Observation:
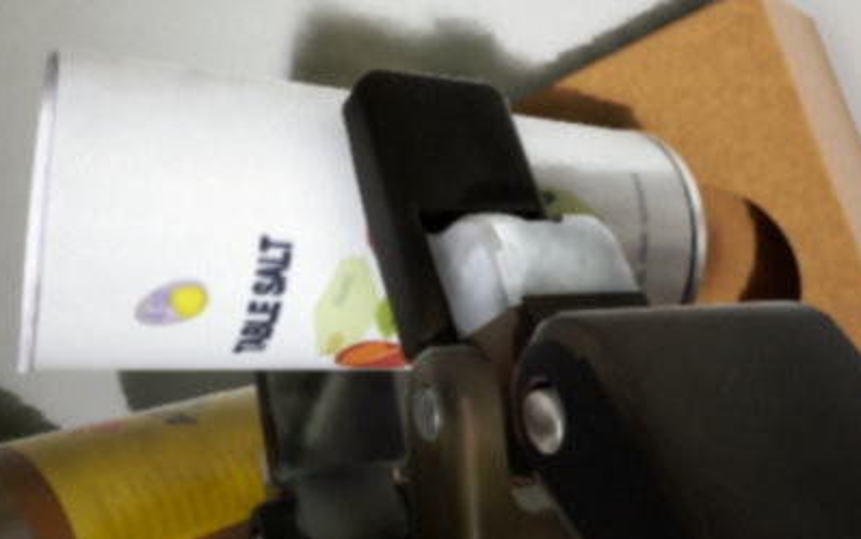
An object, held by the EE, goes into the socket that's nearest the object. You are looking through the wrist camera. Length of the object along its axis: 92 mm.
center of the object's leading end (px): [617, 249]
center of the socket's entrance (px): [688, 286]
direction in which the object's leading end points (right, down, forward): [0.91, 0.09, 0.42]
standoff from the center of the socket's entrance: 34.7 mm
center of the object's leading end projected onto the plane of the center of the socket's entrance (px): [691, 240]
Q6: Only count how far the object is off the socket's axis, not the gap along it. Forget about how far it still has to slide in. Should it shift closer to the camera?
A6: No
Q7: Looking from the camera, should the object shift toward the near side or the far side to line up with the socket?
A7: Far side
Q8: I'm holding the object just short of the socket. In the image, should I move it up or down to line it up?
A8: down
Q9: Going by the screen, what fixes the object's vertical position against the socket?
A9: Bring it lower
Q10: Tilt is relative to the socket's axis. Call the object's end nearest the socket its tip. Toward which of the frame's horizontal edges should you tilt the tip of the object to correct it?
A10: Toward the top edge
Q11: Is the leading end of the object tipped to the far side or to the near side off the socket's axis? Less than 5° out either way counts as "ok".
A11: near side
